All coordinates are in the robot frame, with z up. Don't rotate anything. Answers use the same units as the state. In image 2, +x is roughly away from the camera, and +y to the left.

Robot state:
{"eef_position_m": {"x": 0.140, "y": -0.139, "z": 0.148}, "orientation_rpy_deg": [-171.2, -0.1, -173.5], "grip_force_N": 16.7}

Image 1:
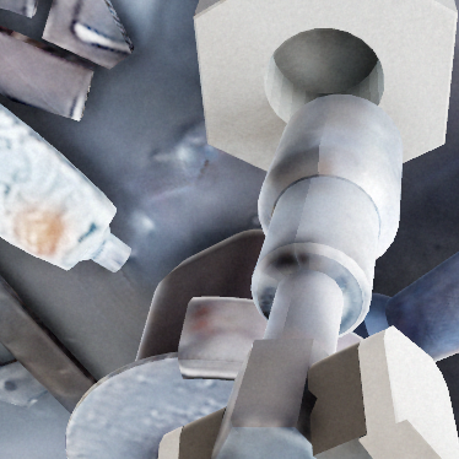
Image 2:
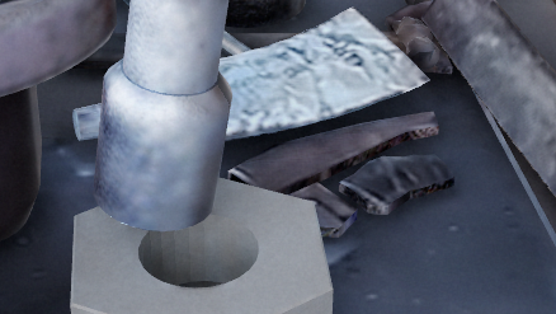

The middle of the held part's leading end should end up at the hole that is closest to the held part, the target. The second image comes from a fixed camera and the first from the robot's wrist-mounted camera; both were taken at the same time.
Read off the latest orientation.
[-171.2, -0.1, -173.5]

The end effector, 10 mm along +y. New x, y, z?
{"x": 0.140, "y": -0.129, "z": 0.148}

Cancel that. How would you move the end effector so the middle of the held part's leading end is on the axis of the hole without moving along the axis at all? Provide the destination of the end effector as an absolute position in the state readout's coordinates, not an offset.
{"x": 0.139, "y": -0.150, "z": 0.148}
